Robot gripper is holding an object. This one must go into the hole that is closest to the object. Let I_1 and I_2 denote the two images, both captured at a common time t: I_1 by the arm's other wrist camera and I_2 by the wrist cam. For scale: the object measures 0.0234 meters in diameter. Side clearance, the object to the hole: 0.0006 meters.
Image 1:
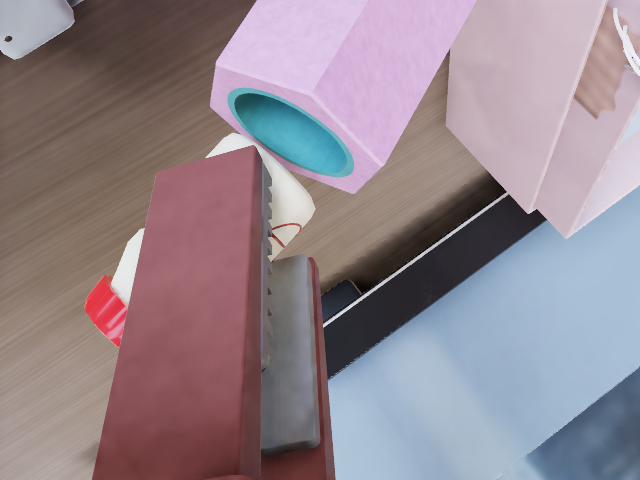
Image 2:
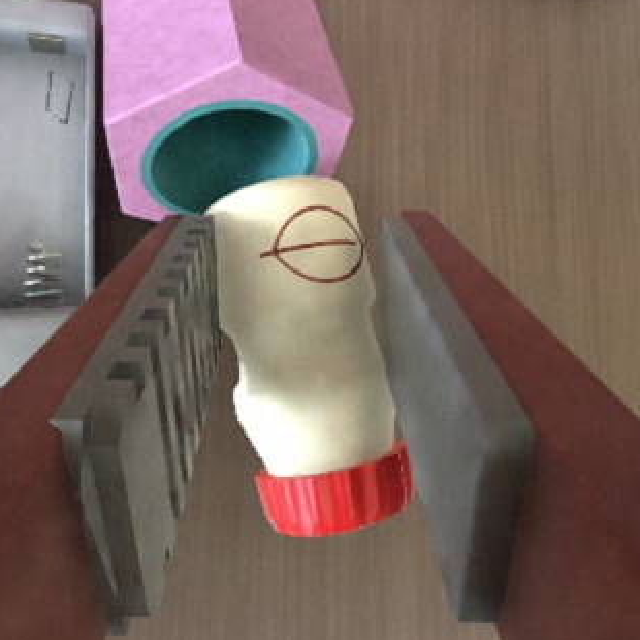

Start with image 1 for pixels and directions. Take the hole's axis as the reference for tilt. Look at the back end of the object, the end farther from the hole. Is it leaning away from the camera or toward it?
Away
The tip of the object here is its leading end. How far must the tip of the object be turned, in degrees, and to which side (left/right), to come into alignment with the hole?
11 degrees, left
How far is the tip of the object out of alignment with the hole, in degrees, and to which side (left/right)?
11 degrees, right
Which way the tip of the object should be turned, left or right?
It should be turned to the left.
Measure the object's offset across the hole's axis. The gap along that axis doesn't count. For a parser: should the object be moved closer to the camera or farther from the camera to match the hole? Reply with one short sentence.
It should be moved closer to the camera.
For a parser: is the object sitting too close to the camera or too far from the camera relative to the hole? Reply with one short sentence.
It is too far from the camera.
